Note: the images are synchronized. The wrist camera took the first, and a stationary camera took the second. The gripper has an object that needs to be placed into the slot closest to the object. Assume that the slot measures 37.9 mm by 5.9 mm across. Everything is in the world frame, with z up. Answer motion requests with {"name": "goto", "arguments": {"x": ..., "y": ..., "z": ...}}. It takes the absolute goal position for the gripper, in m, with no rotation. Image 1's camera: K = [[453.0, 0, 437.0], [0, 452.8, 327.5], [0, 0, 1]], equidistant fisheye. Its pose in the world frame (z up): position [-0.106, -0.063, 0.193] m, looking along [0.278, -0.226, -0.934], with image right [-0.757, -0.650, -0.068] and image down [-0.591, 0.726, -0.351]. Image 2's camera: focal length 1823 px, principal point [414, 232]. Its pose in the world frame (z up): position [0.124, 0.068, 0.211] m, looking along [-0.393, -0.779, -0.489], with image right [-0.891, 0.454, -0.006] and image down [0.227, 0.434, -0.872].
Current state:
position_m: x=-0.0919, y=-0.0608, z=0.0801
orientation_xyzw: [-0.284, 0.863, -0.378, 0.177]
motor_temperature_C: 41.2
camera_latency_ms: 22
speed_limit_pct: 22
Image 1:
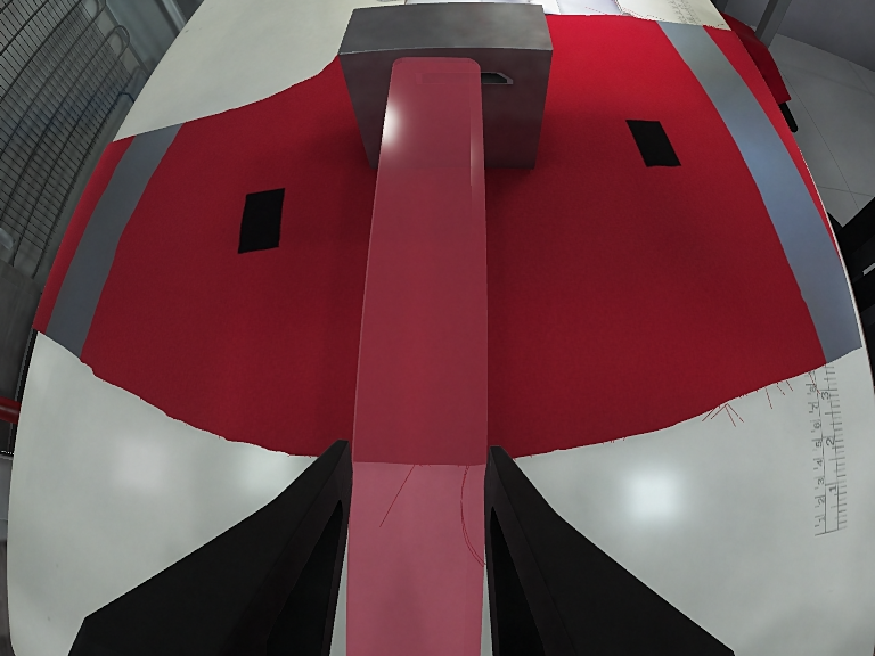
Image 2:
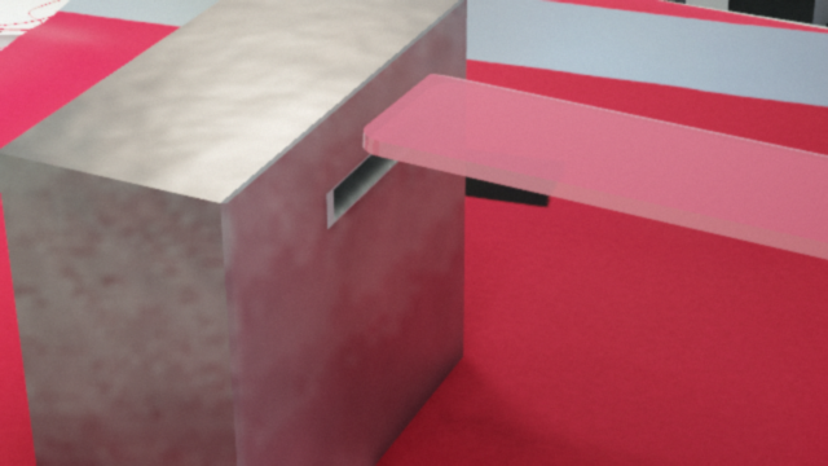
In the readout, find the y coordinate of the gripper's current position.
-0.0608
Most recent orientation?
[-0.284, 0.863, -0.378, 0.177]
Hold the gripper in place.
{"name": "goto", "arguments": {"x": -0.0919, "y": -0.0608, "z": 0.0801}}
